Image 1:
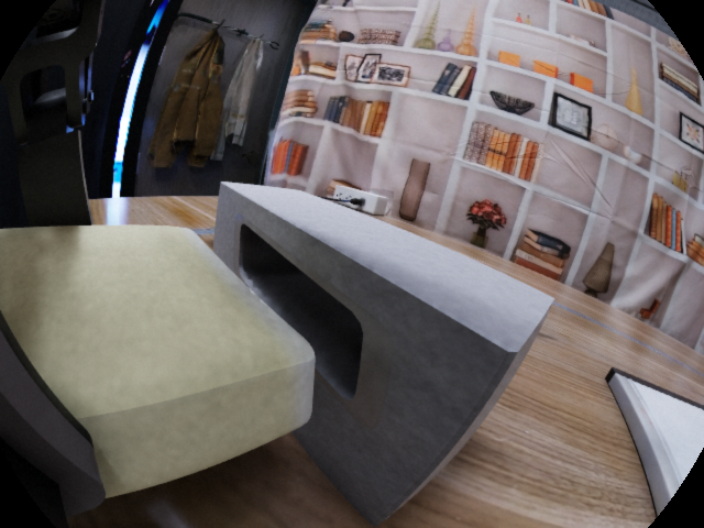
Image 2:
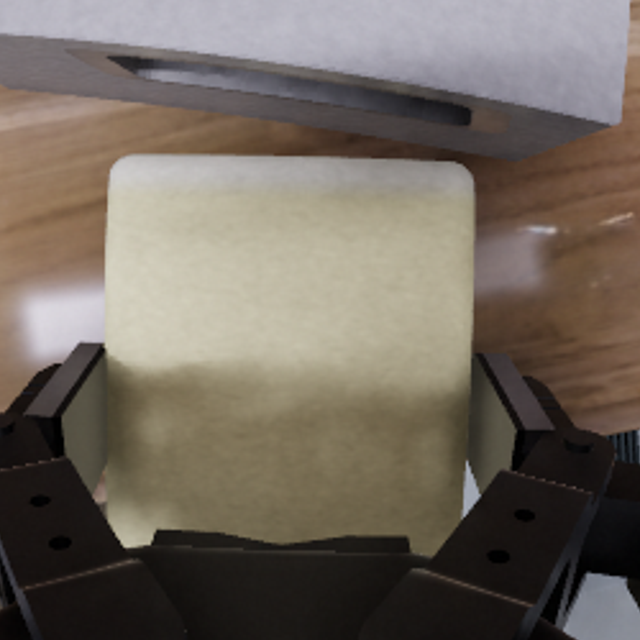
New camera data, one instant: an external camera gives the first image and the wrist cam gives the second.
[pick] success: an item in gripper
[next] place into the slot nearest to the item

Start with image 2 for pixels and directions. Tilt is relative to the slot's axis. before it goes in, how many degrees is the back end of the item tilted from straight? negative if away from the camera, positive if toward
+4°
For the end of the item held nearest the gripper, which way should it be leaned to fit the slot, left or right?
left
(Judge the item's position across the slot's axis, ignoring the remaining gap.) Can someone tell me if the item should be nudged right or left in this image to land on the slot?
It should be nudged left.
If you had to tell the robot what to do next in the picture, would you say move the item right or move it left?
I'd say move it left.
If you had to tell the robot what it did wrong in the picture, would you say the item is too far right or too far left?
I'd say it's too far right.
